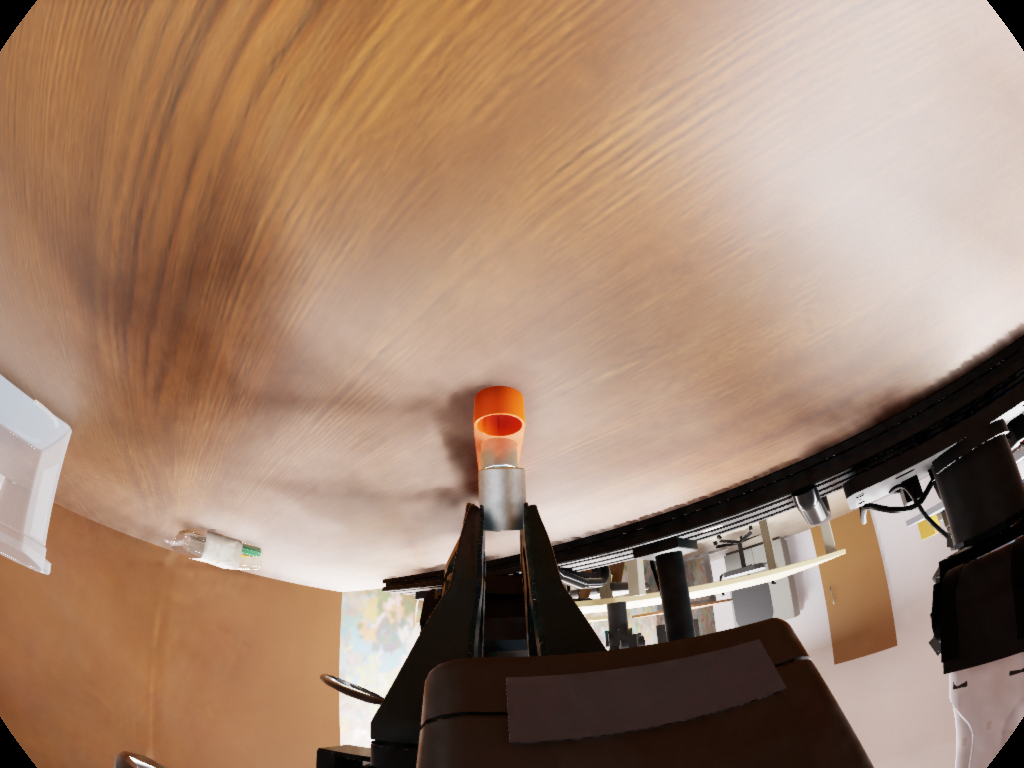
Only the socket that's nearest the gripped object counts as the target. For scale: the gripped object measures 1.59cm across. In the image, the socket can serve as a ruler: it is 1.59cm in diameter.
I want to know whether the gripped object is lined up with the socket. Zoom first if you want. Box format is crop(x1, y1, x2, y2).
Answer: crop(390, 380, 580, 570)
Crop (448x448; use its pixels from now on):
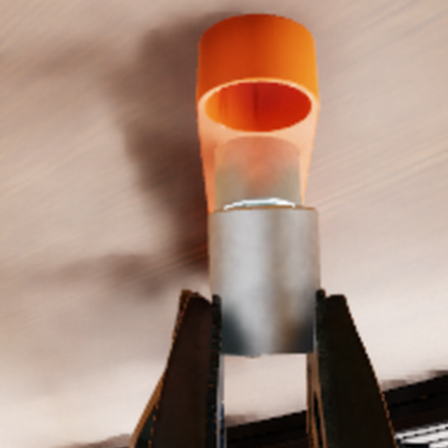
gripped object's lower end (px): (263, 210)
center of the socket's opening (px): (257, 108)
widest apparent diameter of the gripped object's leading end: 110 px
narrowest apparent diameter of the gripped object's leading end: 11 px
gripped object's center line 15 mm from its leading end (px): (266, 314)
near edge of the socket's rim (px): (257, 81)
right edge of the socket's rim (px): (311, 107)
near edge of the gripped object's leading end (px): (263, 205)
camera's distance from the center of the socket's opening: 15.0 cm
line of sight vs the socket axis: 61°
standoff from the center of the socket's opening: 16.7 mm
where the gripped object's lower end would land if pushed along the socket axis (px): (261, 108)
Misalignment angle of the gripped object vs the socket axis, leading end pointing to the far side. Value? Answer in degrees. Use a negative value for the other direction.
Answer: -17
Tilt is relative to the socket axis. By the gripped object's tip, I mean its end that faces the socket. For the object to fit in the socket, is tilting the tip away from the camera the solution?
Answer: Yes
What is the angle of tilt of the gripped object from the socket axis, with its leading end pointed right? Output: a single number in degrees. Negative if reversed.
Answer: -1
